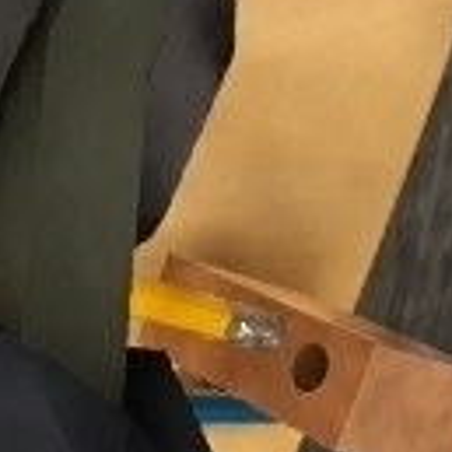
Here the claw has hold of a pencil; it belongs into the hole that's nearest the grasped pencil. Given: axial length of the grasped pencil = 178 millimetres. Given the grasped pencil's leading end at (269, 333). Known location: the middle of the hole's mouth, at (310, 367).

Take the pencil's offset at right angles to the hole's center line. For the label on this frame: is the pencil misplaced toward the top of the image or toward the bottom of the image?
Top
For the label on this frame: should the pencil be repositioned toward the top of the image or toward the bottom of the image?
Bottom
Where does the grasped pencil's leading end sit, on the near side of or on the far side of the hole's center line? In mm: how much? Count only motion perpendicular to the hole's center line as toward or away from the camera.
Far side, 3.0 mm
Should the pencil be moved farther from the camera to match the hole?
No
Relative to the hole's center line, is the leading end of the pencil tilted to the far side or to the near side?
Far side
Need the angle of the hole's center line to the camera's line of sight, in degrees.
44°
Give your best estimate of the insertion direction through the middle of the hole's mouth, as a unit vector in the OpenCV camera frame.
[0.78, 0.27, 0.57]
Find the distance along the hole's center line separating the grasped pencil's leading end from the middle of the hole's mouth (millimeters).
10.0 mm
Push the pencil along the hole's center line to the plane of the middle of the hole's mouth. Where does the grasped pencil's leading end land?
(305, 342)
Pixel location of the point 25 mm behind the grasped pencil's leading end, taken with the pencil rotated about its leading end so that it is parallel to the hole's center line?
(169, 305)
